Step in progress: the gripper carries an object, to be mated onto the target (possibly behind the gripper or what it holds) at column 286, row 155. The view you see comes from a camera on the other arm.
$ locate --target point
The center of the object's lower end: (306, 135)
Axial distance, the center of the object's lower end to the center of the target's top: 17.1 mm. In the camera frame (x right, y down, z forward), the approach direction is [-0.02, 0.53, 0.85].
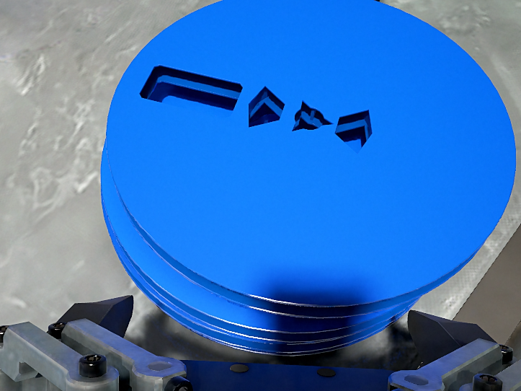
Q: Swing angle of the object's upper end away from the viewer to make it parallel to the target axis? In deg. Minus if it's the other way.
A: -1
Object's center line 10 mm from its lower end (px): (309, 120)
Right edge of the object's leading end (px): (505, 161)
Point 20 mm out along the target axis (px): (289, 129)
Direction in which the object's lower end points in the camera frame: [-0.01, 0.54, 0.84]
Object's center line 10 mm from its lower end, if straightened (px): (309, 120)
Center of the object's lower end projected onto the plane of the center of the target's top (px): (303, 157)
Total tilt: 1°
